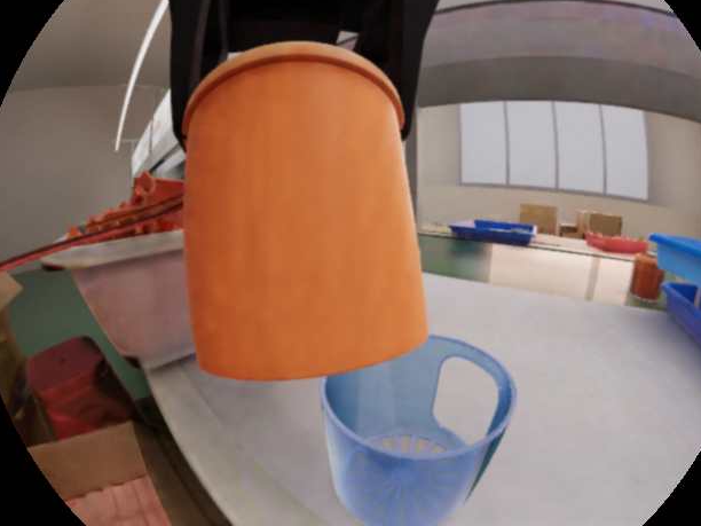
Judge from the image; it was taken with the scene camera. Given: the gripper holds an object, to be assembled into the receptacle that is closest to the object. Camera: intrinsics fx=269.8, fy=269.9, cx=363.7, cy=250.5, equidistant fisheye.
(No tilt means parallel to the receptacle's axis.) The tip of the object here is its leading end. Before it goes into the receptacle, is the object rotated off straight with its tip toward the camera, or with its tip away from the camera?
It's rotated with its tip toward the camera.
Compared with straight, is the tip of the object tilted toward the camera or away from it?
The tip is tilted 21° toward the camera.
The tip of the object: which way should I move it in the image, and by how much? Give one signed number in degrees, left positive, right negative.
10°
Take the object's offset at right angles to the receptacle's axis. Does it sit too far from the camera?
No.
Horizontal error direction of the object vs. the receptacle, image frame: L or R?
L
